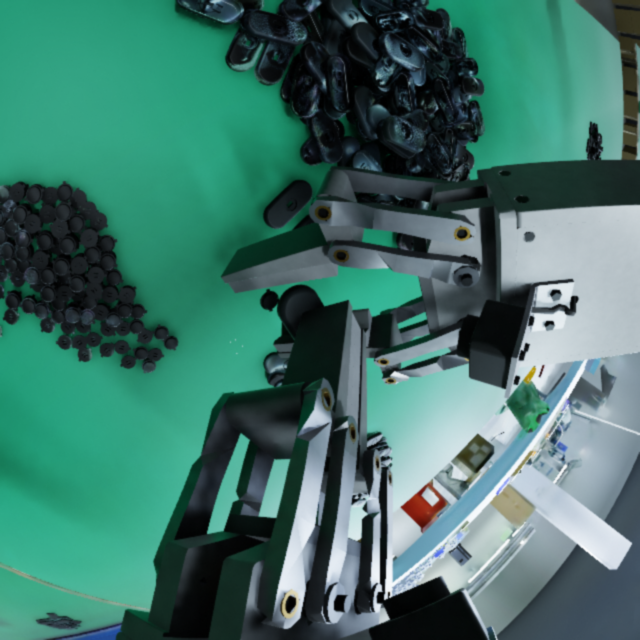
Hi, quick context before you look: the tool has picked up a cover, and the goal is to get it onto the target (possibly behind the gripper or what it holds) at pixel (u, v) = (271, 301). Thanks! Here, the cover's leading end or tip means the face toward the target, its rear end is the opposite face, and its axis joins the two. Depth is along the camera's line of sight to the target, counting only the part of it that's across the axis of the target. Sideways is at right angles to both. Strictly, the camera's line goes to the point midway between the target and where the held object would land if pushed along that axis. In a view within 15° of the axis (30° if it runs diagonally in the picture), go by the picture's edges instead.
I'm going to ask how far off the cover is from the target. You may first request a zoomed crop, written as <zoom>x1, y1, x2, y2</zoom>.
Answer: <zoom>250, 260, 360, 370</zoom>
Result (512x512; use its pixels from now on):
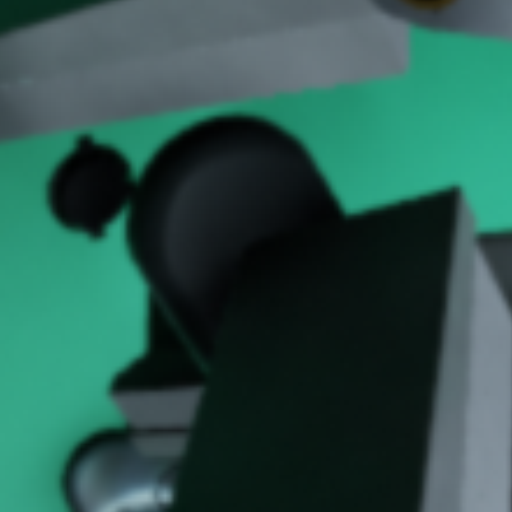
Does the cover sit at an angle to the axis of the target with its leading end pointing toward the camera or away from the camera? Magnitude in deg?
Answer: away, 5.0°
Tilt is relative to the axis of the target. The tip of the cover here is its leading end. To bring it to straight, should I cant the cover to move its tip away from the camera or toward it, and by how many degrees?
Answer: Tip toward the camera, 5.0°
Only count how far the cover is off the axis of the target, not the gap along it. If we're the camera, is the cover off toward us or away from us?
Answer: away from us
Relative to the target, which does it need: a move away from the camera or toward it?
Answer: toward
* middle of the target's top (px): [98, 195]
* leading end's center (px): [274, 298]
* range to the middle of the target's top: 18.3 cm
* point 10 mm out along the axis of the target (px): [134, 227]
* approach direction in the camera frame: [-0.54, -0.42, 0.73]
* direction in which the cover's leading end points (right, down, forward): [-0.49, -0.38, 0.78]
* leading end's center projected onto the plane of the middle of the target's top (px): [128, 175]
